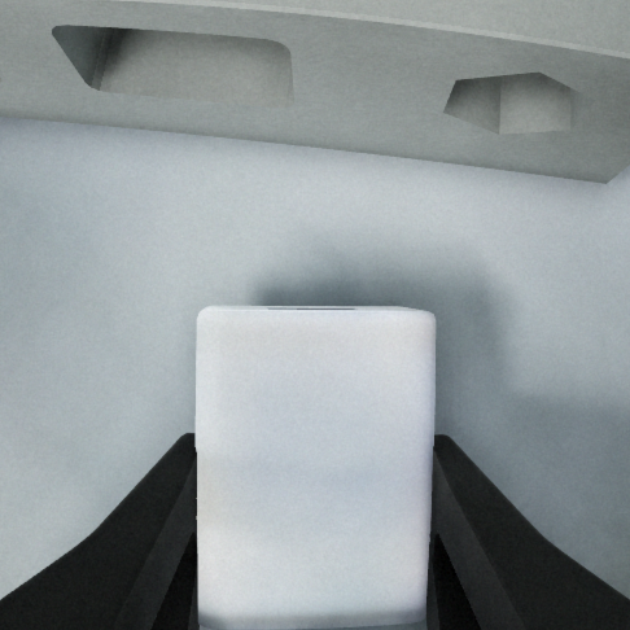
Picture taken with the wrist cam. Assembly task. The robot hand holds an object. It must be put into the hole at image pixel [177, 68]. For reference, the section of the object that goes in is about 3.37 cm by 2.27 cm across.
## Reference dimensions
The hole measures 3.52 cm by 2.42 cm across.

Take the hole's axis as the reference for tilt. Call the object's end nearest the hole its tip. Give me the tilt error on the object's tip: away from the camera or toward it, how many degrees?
Toward the camera, 9°
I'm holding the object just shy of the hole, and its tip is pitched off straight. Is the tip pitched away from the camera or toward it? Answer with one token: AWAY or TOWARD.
TOWARD
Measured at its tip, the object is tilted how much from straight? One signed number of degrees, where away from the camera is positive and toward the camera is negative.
-9°
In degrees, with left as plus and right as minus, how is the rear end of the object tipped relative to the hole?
-8°
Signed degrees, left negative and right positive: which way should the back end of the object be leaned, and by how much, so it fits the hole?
-8°
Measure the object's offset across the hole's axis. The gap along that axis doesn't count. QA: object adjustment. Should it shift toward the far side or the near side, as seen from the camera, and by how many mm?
Near side, 5.5 mm
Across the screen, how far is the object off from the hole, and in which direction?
25.4 mm to the right
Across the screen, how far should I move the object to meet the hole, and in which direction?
25.4 mm to the left
